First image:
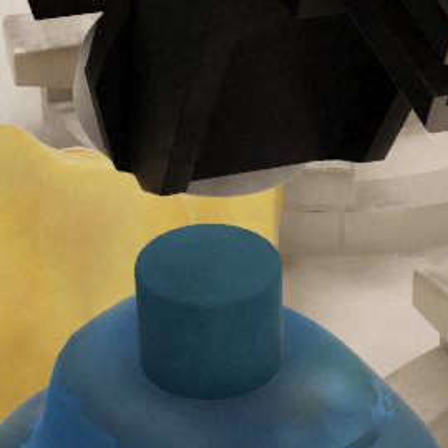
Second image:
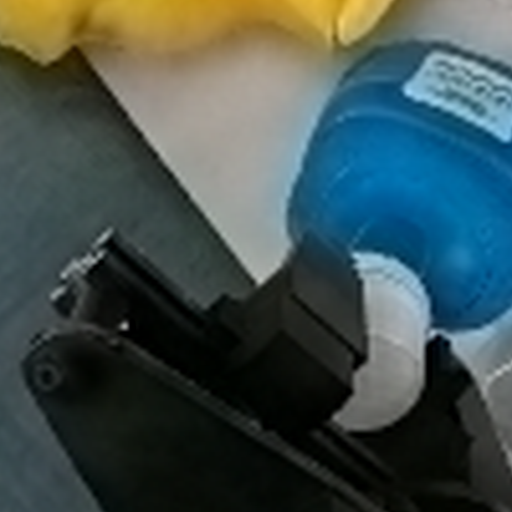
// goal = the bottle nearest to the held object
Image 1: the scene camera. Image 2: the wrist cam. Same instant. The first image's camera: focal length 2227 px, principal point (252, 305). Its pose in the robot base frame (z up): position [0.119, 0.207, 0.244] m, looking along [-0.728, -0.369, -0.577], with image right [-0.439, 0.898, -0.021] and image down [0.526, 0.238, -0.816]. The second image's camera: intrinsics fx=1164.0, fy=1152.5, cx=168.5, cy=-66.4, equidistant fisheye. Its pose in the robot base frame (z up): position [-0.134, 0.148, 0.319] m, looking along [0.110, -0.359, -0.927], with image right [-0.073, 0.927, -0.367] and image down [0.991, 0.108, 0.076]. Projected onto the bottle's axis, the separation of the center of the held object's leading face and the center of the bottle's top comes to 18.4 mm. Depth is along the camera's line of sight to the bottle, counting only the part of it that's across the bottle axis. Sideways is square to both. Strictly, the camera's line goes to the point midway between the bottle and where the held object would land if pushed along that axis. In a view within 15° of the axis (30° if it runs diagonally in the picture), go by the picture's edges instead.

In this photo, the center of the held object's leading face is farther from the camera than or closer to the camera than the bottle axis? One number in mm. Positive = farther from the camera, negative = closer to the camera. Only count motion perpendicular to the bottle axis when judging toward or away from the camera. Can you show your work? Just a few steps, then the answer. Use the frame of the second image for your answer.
The second image: leading end at (358, 312), bottle at (380, 272)
The first image: leading end at (197, 112), bottle at (208, 261)
Let g be the gap along the axis, d the offset away from the second image's camera, and s the offset to the right in the second image
s ≈ 0.2 mm
In the second image it looks 8.2 mm out along the axis: 0.4 g + 0.92 d = 8.2
In the first image it looks 14.8 mm out along the axis: 0.83 g - 0.37 d - 0.42 s = 14.8
Solving: g = 18.3 mm, d = 0.9 mm
Final answer: 0.9
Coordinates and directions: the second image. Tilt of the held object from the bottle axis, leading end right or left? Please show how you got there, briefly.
Leading end at (358, 312)
20 mm back along its center line: (362, 371)
If it were straight, that would be at (330, 359)
The difference has a component of 34.3 px right
At about 6.17 px/mm, that's 34.3 / 6.17 = 5.6 mm
Its rear end leans asin(5.6 / 20) = 16° that way, so its leading end points left
Final answer: left
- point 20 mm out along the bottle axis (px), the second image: (357, 311)
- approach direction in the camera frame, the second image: [0.37, -0.08, 0.93]
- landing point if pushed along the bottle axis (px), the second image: (379, 276)
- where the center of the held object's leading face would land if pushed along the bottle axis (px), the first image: (203, 265)
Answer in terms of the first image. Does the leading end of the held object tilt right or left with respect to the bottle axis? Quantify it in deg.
left, 12°
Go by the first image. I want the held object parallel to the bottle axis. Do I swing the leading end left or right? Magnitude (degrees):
right, 12°
